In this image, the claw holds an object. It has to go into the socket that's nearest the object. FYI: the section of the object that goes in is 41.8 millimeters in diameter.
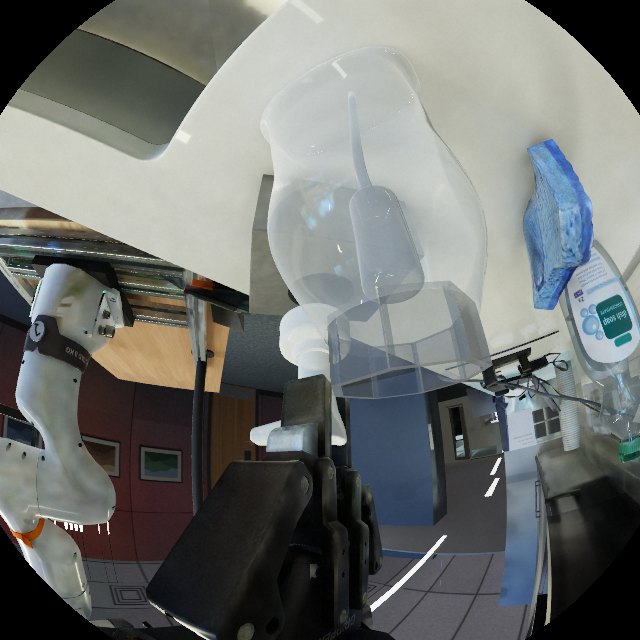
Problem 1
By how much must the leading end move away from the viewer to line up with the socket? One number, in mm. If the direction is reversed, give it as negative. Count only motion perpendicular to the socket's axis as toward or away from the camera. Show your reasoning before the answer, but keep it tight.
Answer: Leading end at (314, 328), socket at (321, 293)
Gap along the axis ≈ 23.1 mm
Pushed straight in, it lands at (313, 295)
Its miss has a component of 1.9 px away from the viewer
Scale that way ≈ 0.83 px/mm
Offset = 1.9 / 0.83 = 2.3 mm
Answer: -2.3
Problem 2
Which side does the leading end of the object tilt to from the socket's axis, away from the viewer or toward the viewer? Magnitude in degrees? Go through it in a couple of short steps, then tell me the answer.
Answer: If it were straight, the object would be seen about 66° from end-on
It's seen about 49° from end-on
Its rear end leans 66 - 49 = 17° toward the viewer, so its leading end points away from the viewer
Answer: 17° away
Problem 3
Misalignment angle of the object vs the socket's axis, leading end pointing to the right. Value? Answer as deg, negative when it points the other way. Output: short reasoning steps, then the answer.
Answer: Leading end at (314, 328)
30 mm back along its center line: (315, 371)
If it were straight, that would be at (316, 377)
The difference has a component of 0.3 px to the left
At about 1.85 px/mm, that's 0.3 / 1.85 = 0.2 mm
Its rear end leans asin(0.2 / 30) = 0° that way
Answer: 0
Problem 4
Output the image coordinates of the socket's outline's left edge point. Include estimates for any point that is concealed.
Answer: (288, 294)
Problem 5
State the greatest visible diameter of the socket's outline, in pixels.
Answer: 67
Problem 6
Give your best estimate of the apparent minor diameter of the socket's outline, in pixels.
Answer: 36
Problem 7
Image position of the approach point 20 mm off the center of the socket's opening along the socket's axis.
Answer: (323, 321)
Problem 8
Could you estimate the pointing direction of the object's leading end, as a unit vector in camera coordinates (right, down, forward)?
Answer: [-0.03, -0.73, 0.68]
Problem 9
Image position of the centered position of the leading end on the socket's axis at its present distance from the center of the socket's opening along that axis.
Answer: (323, 326)
